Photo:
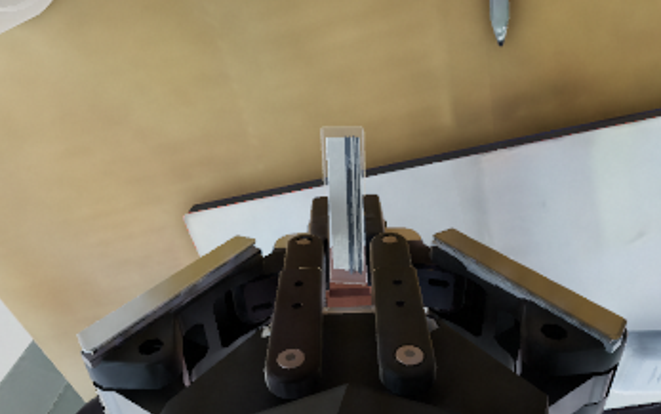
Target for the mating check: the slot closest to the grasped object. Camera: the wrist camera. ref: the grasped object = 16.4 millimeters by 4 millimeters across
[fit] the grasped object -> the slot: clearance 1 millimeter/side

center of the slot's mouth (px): (349, 292)
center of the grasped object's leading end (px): (348, 281)
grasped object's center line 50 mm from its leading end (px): (343, 171)
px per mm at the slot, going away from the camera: 1.4
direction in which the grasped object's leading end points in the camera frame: [0.05, 0.90, 0.43]
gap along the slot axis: 4.2 mm
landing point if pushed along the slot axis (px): (349, 289)
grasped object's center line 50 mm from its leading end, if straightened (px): (345, 176)

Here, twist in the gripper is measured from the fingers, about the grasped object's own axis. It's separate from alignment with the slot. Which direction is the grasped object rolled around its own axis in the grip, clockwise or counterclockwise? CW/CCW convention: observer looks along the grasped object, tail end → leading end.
clockwise

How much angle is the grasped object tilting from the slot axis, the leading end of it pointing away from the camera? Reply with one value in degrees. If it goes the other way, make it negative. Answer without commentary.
-7

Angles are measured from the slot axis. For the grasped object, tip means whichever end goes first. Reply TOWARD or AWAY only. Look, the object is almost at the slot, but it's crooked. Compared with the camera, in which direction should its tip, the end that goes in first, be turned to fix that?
AWAY

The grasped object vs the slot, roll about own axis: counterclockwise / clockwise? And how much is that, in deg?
clockwise, 12 degrees

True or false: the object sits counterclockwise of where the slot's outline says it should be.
False.

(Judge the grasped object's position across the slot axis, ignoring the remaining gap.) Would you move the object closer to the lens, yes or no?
Yes

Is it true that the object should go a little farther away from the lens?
No
